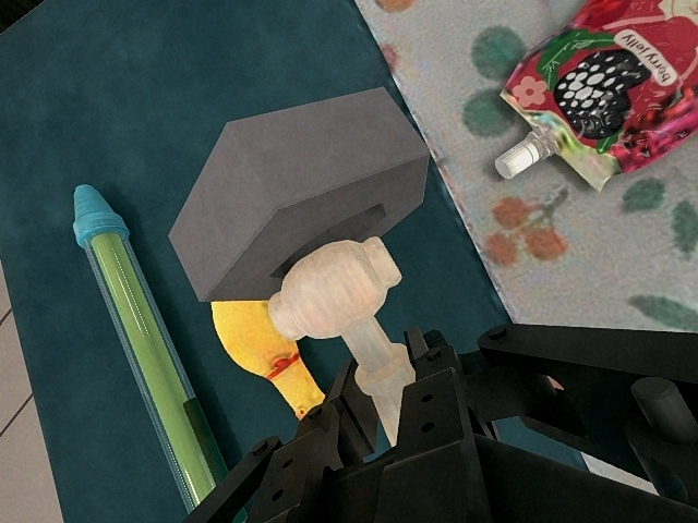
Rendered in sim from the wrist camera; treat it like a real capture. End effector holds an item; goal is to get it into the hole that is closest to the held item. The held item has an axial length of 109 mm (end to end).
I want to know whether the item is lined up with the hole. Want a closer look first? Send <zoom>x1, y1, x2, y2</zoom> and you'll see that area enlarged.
<zoom>60, 90, 440, 470</zoom>
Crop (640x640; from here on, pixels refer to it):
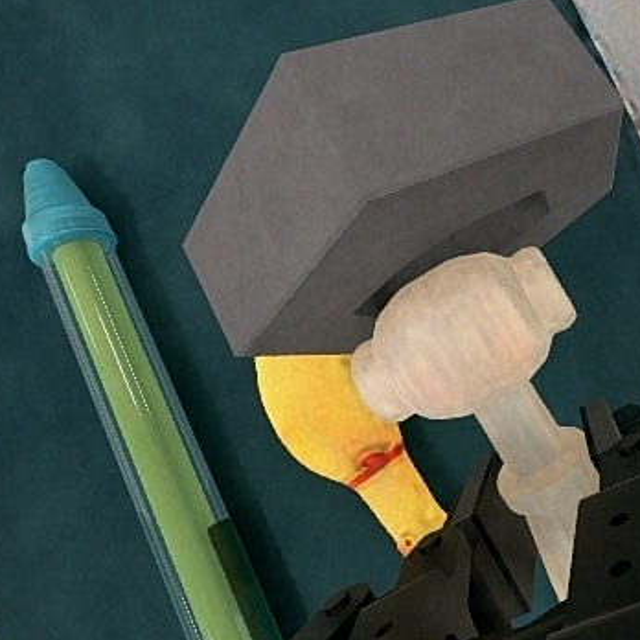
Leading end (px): (425, 273)
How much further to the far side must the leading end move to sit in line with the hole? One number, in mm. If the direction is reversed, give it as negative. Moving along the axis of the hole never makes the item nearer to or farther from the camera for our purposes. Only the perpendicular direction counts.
+13.1
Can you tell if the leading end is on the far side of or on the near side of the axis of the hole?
Near side
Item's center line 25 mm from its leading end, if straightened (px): (485, 377)
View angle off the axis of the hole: 74°
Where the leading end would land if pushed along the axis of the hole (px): (418, 262)
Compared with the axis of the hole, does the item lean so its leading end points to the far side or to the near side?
Near side
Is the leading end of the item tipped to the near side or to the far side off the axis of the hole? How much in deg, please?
21° to the near side
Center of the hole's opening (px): (456, 260)
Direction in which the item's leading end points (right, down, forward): [-0.51, -0.84, -0.17]
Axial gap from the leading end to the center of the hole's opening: 2.9 mm
